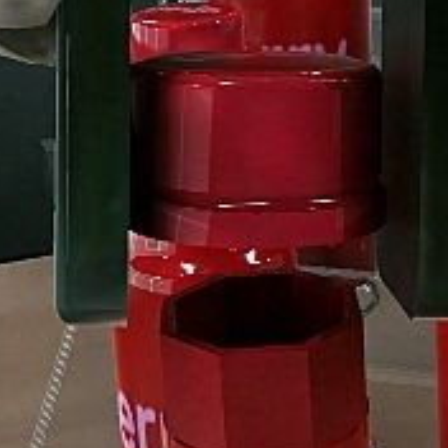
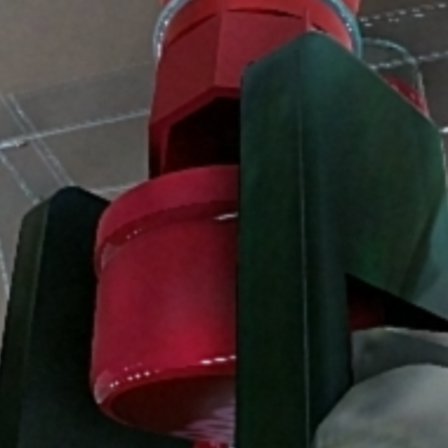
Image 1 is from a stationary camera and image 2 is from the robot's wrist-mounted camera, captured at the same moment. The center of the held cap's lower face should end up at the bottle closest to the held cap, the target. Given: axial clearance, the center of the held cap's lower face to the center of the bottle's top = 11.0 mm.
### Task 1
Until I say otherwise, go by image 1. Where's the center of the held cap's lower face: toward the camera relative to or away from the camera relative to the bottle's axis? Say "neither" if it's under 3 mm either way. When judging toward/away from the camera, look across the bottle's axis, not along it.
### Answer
neither
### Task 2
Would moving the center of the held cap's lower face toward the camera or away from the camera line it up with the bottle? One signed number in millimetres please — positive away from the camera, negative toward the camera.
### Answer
0.5
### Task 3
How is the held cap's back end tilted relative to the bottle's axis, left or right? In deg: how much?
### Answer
right, 4 degrees
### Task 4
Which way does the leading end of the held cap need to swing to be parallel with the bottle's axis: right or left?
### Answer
right
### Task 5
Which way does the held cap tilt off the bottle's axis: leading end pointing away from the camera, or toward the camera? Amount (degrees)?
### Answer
toward, 8 degrees
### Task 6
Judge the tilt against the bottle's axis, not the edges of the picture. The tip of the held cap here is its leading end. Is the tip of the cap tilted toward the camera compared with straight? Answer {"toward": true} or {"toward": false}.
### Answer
{"toward": true}
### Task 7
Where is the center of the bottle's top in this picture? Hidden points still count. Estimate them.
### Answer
(260, 308)
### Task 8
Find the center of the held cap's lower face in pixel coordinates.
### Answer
(253, 218)
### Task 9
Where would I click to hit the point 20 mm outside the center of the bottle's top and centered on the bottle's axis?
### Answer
(249, 138)
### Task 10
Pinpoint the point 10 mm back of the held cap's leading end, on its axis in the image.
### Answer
(253, 128)
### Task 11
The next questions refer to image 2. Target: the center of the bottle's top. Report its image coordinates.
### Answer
(250, 165)
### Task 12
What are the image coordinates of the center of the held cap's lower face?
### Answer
(244, 244)
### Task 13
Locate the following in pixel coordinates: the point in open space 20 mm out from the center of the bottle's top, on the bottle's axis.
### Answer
(242, 325)
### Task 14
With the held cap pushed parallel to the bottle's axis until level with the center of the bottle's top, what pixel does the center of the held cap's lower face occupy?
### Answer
(248, 162)
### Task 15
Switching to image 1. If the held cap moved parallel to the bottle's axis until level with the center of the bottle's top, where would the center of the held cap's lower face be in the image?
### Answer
(259, 310)
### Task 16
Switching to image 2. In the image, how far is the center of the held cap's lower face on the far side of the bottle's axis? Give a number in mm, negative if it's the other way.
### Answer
-0.4
